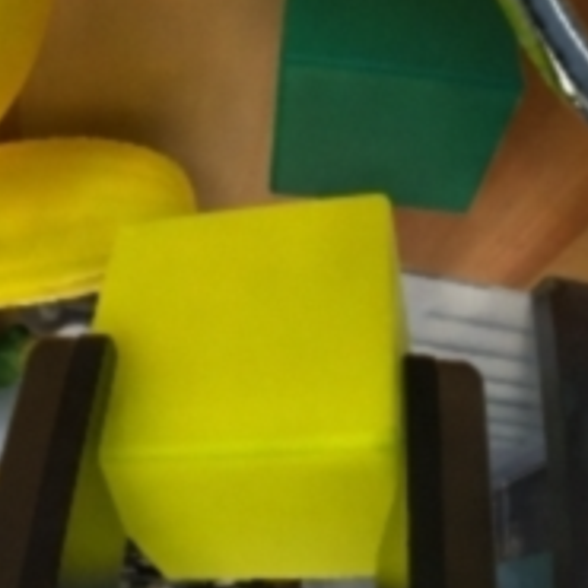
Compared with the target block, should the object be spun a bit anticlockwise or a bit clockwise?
clockwise
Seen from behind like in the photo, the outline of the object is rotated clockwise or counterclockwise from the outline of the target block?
counterclockwise
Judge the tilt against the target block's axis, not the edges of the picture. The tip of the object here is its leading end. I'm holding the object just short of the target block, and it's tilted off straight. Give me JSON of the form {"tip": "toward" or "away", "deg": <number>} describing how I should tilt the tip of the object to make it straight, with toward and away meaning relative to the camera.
{"tip": "toward", "deg": 13.8}
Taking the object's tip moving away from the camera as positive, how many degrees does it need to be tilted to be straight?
-13.8°
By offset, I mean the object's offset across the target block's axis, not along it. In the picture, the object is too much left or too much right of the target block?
Too much left
